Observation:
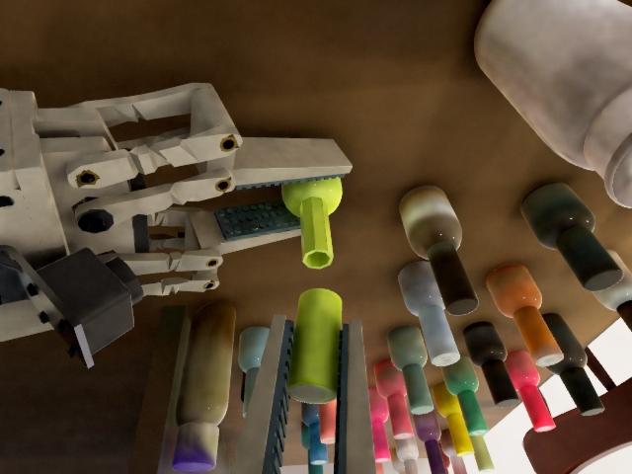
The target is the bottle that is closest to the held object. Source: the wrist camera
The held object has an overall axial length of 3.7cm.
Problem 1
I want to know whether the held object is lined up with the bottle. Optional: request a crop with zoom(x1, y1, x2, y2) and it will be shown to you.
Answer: zoom(160, 220, 410, 470)
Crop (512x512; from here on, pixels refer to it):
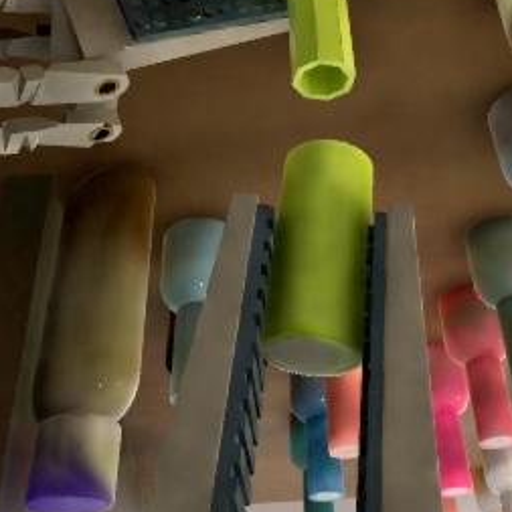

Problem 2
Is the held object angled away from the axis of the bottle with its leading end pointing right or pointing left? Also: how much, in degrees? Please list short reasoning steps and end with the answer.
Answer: Leading end at (329, 164)
30 mm back along its center line: (315, 316)
If it were straight, that would be at (343, 316)
The difference has a component of 27.6 px left
At about 6.13 px/mm, that's 27.6 / 6.13 = 4.5 mm
Its tail end leans asin(4.5 / 30) = 9° that way, so its leading end points right
So: right, 9°

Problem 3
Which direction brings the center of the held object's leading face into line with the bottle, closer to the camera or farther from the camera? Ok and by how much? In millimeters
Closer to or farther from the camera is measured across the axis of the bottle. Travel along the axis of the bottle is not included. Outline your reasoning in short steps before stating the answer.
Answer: Leading end at (329, 164), bottle at (323, 80)
Gap along the axis ≈ 18.0 mm
Pushed straight on, it lands at (322, 91)
Its miss has a component of 10.8 px farther from the camera
Scale that way ≈ 3.18 px/mm
Offset = 10.8 / 3.18 = 3.4 mm
So: closer, 3.4 mm

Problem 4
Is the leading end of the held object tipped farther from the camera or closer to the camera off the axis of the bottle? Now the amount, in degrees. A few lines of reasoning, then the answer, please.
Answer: If it were straight, the held object would be seen about 55° from end-on
It's seen about 55° from end-on
Its tail end leans 55 - 55 = 0°
So: 0°

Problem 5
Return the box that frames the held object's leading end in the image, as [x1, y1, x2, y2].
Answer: [285, 137, 373, 189]

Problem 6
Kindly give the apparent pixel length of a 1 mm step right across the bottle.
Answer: 5.0

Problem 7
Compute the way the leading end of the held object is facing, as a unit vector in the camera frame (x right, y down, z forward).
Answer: [0.08, -0.71, 0.70]

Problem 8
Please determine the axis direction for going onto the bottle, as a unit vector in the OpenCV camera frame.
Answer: [-0.07, -0.72, 0.69]

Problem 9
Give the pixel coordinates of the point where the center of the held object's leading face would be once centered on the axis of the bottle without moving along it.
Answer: (330, 153)

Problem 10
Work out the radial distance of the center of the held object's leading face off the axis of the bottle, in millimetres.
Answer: 3.4 mm
